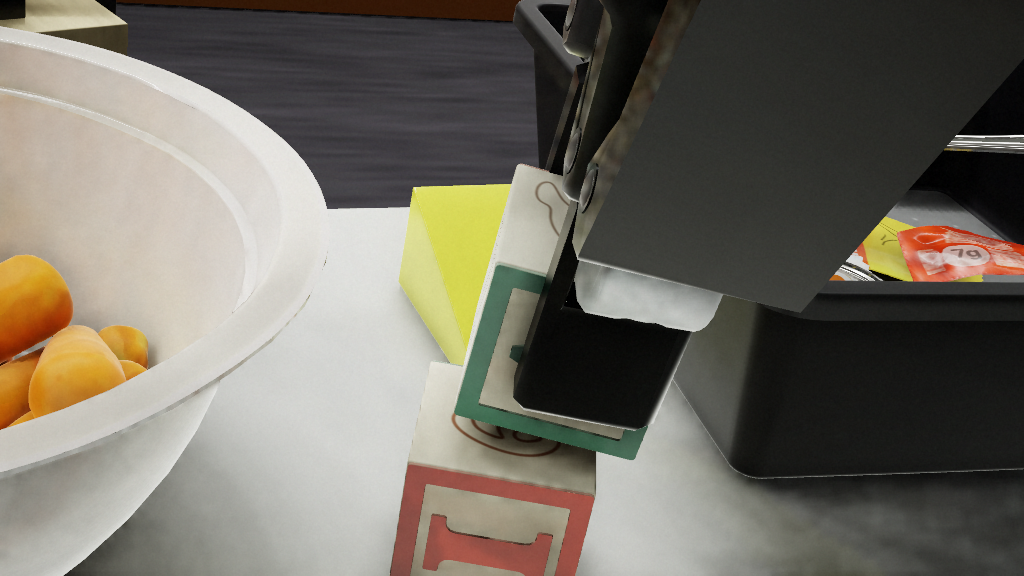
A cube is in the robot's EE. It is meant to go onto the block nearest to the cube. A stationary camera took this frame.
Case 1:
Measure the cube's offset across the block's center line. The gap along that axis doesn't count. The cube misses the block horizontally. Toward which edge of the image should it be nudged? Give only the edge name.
left
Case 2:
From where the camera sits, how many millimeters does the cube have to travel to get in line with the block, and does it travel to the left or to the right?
5.4 mm, to the left
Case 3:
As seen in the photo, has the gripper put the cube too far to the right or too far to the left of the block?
It has put it too far to the right.
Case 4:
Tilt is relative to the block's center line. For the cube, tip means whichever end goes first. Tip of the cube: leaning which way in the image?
Left
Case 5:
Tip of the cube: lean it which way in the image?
Right
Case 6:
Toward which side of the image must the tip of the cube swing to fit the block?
Right
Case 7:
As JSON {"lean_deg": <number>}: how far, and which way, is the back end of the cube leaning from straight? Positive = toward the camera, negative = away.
{"lean_deg": 6}
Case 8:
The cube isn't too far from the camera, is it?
Yes, it is.
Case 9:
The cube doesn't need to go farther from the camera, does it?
No, it doesn't.
